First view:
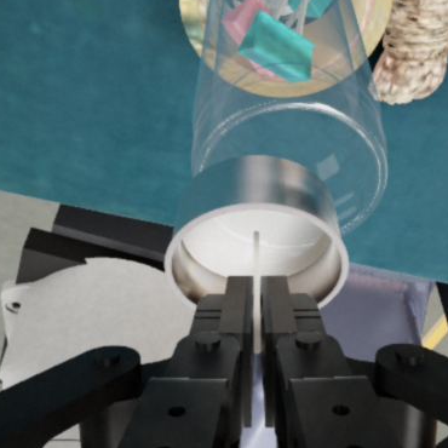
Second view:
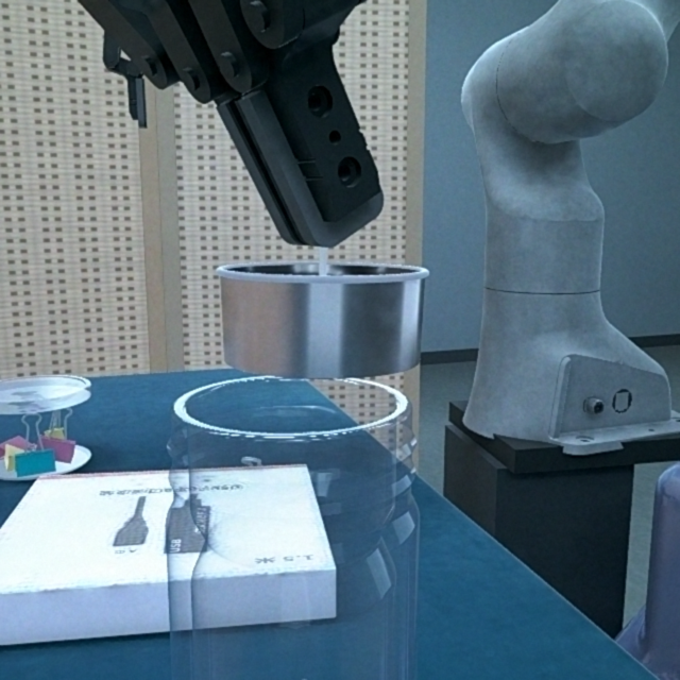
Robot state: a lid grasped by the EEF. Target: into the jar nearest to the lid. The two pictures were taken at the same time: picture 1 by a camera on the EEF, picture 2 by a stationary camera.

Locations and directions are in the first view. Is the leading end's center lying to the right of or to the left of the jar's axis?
left
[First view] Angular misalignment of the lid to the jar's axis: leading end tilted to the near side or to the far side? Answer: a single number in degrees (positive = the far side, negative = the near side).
-1.1
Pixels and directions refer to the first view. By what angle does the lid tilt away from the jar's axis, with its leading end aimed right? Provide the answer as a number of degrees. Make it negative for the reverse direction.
-0.4
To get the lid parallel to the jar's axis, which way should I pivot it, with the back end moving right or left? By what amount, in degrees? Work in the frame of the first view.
0.4° left
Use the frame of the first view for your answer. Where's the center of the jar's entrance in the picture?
(290, 184)
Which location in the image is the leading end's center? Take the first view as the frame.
(256, 216)
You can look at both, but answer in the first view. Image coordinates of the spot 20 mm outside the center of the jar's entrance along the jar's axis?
(292, 228)
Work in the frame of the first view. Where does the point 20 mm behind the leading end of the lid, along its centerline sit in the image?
(256, 267)
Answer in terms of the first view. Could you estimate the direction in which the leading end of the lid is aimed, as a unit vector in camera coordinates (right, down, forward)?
[-0.01, -0.70, 0.72]
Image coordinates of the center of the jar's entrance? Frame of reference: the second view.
(292, 400)
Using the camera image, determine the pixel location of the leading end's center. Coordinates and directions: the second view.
(322, 358)
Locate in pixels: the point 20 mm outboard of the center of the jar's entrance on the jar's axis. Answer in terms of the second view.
(291, 323)
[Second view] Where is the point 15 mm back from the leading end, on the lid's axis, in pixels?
(322, 297)
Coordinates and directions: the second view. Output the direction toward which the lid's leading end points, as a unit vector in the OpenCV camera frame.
[-0.01, 0.99, 0.16]
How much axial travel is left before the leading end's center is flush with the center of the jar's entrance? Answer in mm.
12.6 mm
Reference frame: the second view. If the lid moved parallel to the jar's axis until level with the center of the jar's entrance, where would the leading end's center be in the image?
(322, 408)
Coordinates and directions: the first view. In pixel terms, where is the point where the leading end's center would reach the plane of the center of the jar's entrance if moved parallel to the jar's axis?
(256, 189)
